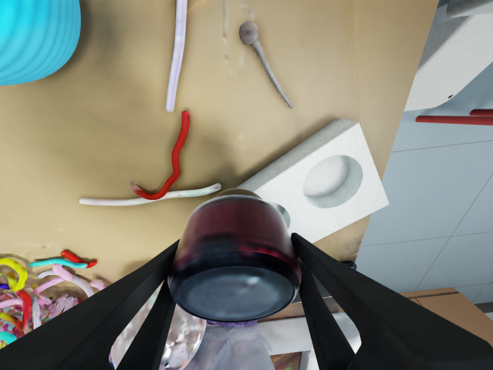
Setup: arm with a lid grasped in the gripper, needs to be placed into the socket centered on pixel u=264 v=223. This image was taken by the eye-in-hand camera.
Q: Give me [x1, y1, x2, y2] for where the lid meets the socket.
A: [110, 120, 350, 360]
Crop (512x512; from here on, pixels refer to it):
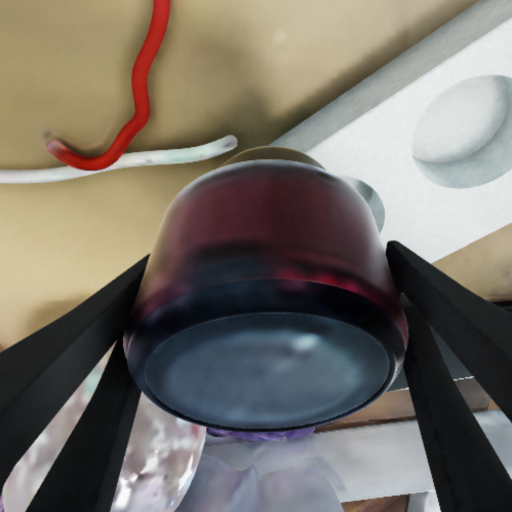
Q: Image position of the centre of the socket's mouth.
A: (328, 221)
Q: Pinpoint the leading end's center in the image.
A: (272, 193)
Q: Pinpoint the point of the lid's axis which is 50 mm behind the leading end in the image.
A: (272, 319)
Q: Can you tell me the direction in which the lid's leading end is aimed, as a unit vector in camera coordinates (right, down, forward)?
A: [-0.04, -0.54, 0.84]
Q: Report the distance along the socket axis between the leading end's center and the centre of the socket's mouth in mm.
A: 20 mm
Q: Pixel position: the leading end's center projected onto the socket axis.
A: (335, 252)
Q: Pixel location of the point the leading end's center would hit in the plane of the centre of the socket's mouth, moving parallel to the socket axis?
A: (272, 166)
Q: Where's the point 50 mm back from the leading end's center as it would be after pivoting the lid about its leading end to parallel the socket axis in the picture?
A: (273, 310)
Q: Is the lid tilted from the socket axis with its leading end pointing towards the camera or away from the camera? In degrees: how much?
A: Towards, 4°
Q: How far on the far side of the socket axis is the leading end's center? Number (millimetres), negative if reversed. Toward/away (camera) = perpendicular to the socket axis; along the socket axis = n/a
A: -35
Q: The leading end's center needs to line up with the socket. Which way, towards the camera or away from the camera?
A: Away
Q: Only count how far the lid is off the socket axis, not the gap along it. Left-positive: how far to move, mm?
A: -22 mm
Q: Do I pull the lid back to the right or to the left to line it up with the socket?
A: right
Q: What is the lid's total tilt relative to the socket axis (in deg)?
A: 4°
